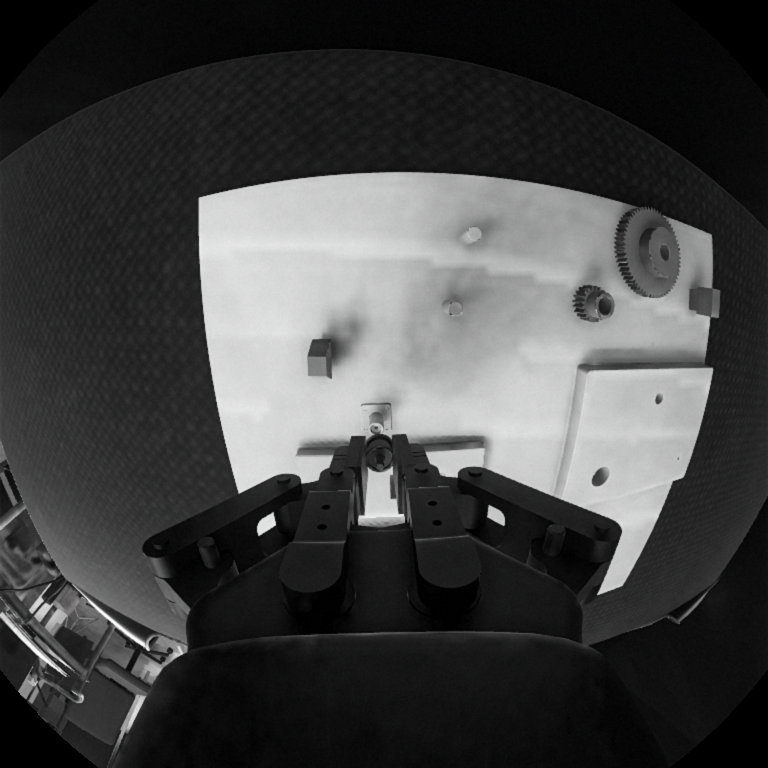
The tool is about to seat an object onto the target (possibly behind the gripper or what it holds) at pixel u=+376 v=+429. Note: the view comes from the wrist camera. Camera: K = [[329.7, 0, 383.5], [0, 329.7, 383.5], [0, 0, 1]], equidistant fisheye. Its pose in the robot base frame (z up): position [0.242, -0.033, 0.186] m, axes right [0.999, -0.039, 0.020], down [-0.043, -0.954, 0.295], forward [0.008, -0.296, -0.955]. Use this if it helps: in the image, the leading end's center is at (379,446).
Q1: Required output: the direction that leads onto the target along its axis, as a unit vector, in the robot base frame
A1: [0.00, 0.00, -1.00]
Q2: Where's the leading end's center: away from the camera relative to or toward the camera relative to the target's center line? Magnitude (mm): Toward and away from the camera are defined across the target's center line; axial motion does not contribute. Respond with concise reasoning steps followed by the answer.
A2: Leading end at (379,446), target at (376,429)
Gap along the axis ≈ 17.0 mm
Pushed straight on, it lands at (379,432)
Its miss has a component of 3.0 px away from the camera
Scale that way ≈ 1.65 px/mm
Offset = 3.0 / 1.65 = 1.8 mm
Answer: 1.8 mm away
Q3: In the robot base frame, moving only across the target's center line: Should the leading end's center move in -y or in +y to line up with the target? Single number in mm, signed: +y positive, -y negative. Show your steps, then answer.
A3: Move right ≈ -1.6 mm, along [1.00, -0.04, 0.00]
Move away from the camera ≈ -1.8 mm, along [-0.04, -1.00, 0.00]
y: -1.6 × -0.04 + -1.8 × -1.0 = 1.9 mm
Answer: +1.9
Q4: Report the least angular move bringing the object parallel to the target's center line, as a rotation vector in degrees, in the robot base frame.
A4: [4, 0, 0]
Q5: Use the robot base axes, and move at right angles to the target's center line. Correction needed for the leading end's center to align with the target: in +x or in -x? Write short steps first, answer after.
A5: Move right ≈ -1.6 mm, along [1.00, -0.04, 0.00]
Move away from the camera ≈ -1.8 mm, along [-0.04, -1.00, 0.00]
x: -1.6 × 1.0 + -1.8 × -0.04 = -1.5 mm
Answer: -x
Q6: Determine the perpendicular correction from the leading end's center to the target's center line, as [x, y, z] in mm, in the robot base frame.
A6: [-1.5, 1.9, 0.0]
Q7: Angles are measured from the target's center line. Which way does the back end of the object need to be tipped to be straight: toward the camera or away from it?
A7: The back end needs to be tipped away from the camera.
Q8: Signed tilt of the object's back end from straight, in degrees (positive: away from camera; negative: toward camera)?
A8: -4°
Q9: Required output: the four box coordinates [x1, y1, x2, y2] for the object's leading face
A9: [364, 433, 394, 459]
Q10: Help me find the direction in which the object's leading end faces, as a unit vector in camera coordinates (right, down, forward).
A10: [-0.02, -0.22, 0.97]
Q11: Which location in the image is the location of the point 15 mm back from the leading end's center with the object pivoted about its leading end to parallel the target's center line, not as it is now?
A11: (379,462)
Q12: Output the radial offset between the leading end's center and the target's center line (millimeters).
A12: 2.4
